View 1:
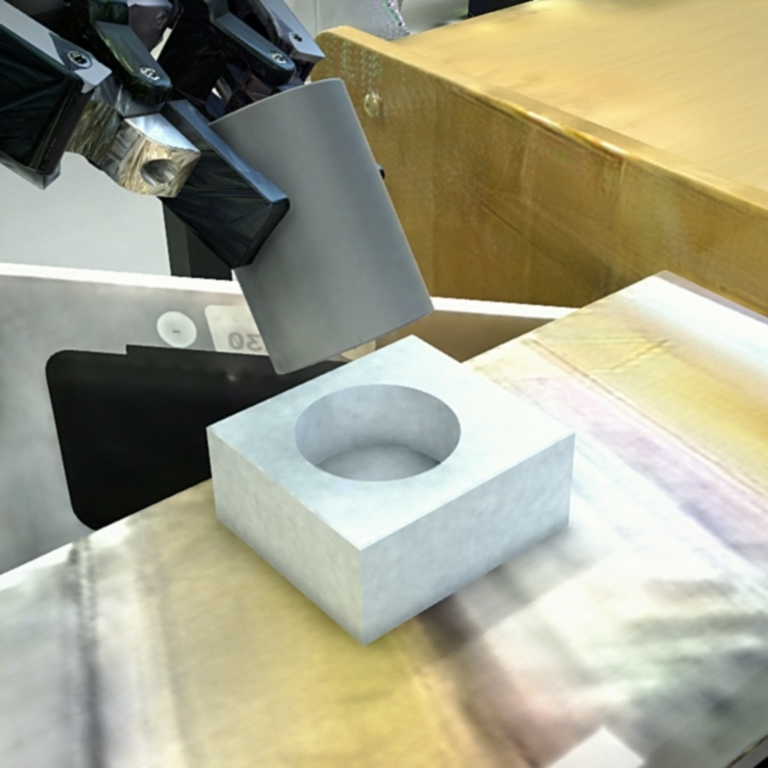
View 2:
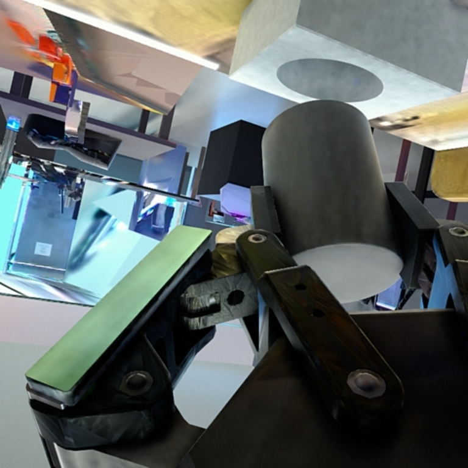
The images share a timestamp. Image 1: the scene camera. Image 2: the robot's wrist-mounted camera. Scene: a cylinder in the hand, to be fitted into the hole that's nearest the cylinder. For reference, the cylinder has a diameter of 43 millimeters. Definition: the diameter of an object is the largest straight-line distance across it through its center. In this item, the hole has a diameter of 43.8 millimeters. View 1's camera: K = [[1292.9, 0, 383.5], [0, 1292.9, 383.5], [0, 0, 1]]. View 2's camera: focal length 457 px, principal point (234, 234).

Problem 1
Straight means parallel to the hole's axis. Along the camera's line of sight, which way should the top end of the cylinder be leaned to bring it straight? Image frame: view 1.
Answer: Toward the camera
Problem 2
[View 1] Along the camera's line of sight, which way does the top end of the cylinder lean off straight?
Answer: Away from the camera
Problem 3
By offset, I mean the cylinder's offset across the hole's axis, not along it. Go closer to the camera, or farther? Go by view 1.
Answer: Closer.
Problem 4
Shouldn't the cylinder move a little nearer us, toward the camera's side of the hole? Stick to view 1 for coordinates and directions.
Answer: Yes
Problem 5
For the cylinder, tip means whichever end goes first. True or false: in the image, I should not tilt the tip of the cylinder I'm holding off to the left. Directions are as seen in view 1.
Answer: False
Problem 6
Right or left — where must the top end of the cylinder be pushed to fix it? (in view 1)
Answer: It must be pushed to the right.
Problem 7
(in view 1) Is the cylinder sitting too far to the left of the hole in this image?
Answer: Yes
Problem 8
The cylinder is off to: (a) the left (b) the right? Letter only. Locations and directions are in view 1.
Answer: a
